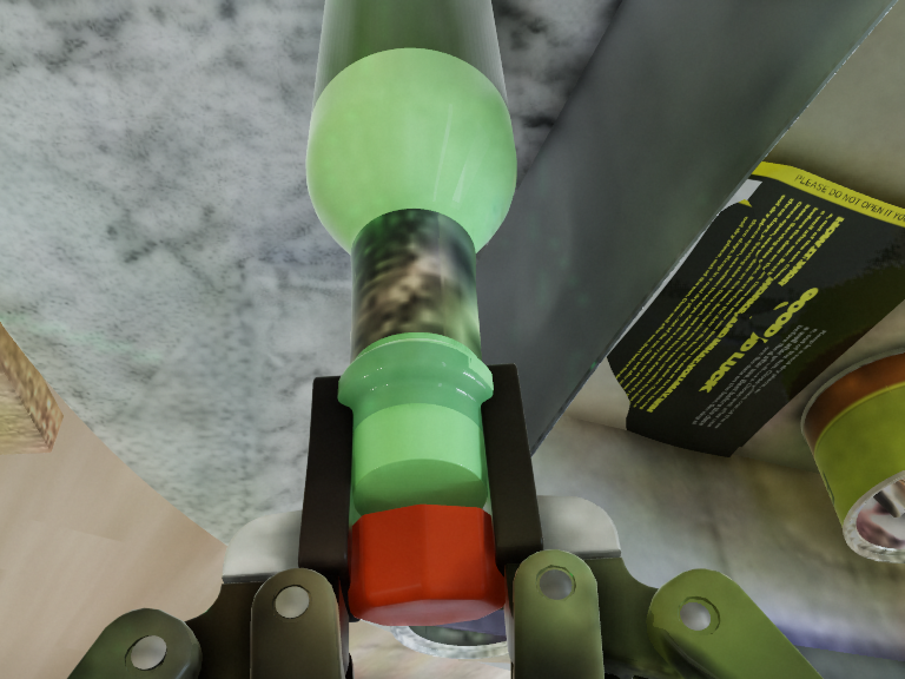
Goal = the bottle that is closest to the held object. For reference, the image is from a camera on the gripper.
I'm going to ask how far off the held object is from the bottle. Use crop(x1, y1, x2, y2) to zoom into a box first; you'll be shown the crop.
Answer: crop(280, 399, 560, 679)
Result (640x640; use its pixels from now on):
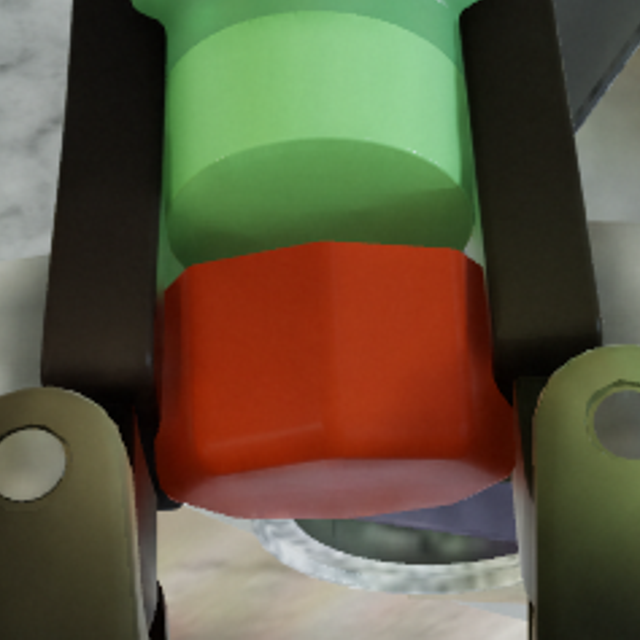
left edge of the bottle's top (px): (161,234)
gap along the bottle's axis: 3.7 mm

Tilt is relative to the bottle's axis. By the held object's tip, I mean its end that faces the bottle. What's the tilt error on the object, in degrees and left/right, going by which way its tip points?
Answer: 2° left

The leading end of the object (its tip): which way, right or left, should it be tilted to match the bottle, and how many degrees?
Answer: Right, 2°
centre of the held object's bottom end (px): (328,292)

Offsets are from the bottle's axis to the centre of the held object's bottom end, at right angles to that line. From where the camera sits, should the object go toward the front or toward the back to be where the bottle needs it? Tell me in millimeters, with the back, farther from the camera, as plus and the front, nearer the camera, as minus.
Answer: -2.4 mm

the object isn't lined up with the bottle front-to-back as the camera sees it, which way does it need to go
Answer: forward, toward the camera

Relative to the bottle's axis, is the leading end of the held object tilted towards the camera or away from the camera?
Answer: towards
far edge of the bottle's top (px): (322,312)
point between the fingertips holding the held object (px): (317,15)
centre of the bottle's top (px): (319,229)
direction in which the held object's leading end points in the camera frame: [-0.07, -0.88, 0.47]
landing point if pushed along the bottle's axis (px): (327,247)

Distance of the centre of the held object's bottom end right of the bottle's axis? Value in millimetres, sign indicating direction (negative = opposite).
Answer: 0.5

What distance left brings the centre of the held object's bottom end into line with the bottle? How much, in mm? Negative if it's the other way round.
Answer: 0.5
